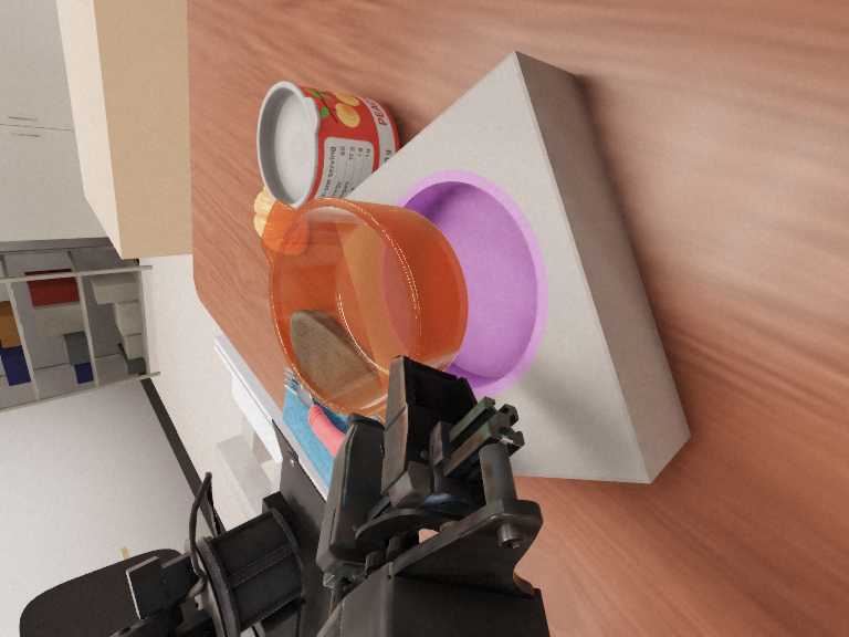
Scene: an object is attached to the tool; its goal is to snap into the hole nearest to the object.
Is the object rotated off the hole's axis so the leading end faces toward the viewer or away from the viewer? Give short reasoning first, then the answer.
Leading end at [395, 297]
30 mm back along its center line: [346, 308]
If it were straight, that would be at [340, 308]
The difference has a component of 5.6 px toward the viewer
At about 1.3 px/mm, that's 5.6 / 1.3 = 4.3 mm
Its rear end leans asin(4.3 / 30) = 8° that way, so its leading end points away from the viewer
Final answer: Away
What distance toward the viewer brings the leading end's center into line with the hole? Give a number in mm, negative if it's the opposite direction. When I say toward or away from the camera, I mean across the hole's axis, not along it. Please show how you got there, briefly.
Leading end at [395, 297], hole at [447, 288]
Gap along the axis ≈ 5.8 mm
Pushed straight in, it lands at [405, 296]
Its miss has a component of 42.9 px away from the viewer
Scale that way ≈ 1.52 px/mm
Offset = 42.9 / 1.52 = 28.2 mm
Final answer: 28.2
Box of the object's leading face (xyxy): [337, 207, 470, 382]
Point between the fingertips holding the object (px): [402, 397]
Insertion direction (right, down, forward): [0.72, -0.18, 0.67]
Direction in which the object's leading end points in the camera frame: [0.62, -0.18, 0.77]
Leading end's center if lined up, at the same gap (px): [438, 290]
